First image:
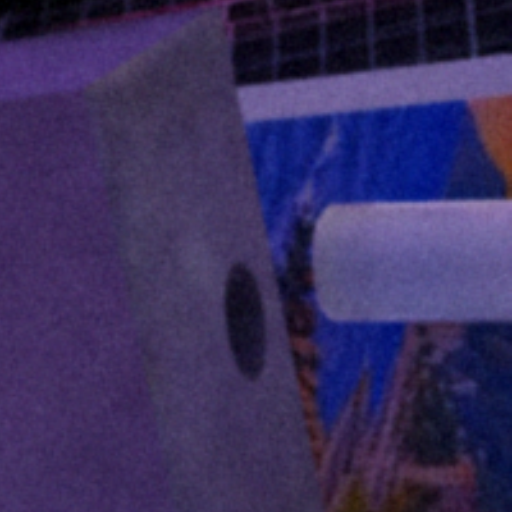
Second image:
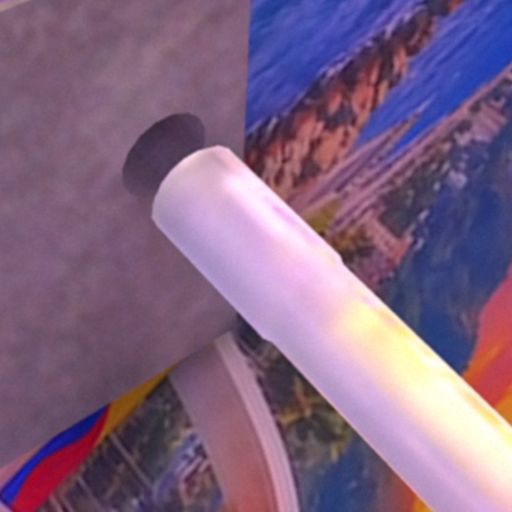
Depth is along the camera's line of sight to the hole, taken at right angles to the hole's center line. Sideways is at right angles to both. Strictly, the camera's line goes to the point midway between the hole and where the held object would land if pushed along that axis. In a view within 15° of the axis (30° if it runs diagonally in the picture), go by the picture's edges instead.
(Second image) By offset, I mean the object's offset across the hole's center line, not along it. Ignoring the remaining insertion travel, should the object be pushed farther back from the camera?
Yes.
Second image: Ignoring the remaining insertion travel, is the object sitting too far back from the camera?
No.
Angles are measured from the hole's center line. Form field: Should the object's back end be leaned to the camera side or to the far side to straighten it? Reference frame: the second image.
The back end should be leaned 7° to the camera side.
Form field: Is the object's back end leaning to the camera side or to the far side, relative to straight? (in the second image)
The back end leans 7° to the far side.
